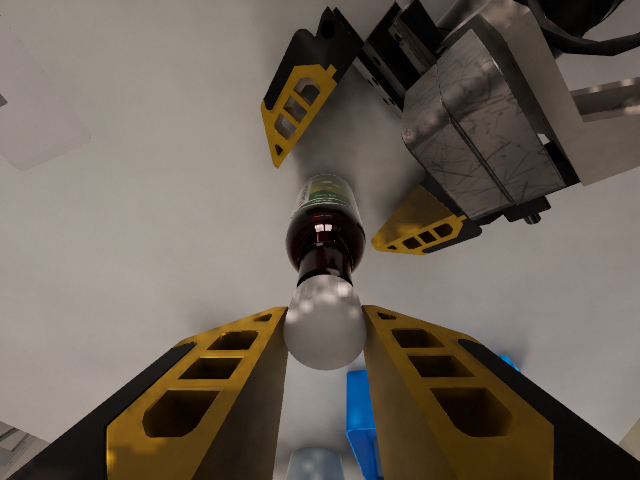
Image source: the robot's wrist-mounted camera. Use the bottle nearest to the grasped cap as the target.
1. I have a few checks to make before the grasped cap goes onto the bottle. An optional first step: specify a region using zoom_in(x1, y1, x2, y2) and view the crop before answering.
zoom_in(270, 250, 400, 380)
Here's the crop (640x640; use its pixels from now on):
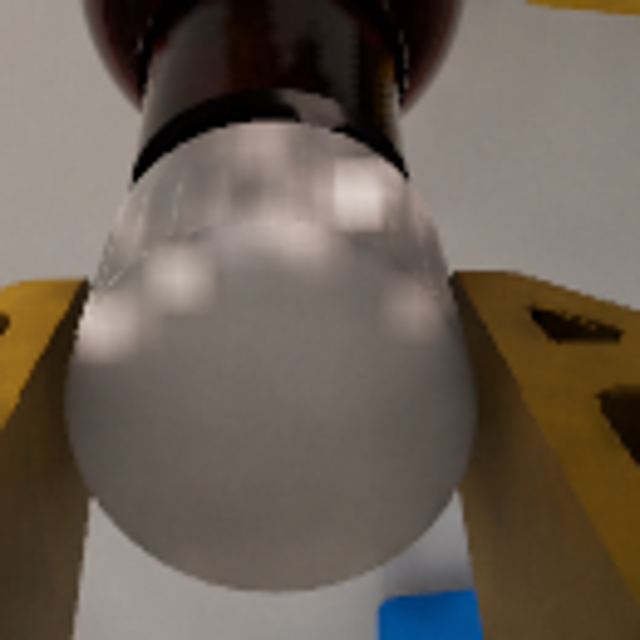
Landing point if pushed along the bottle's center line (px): (273, 222)
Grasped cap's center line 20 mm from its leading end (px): (269, 426)
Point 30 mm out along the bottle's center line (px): (266, 510)
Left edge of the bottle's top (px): (128, 198)
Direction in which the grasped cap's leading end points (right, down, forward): [0.04, -0.21, 0.98]
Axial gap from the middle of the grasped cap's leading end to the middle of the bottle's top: 7 mm
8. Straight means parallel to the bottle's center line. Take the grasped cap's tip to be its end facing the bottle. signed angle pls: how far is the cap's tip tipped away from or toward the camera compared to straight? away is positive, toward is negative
+19°
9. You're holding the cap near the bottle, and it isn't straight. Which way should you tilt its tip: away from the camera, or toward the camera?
toward
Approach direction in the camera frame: [0.03, -0.51, 0.86]
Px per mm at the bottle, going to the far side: 8.2
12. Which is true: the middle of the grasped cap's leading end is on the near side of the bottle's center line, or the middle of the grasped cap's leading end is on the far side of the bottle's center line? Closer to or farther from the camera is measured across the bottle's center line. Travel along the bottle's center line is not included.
Far side
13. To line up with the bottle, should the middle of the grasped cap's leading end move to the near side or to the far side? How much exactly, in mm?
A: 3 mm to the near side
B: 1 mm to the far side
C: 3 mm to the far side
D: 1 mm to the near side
A
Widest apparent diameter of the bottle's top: 281 px
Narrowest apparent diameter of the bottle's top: 209 px
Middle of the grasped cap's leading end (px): (273, 281)
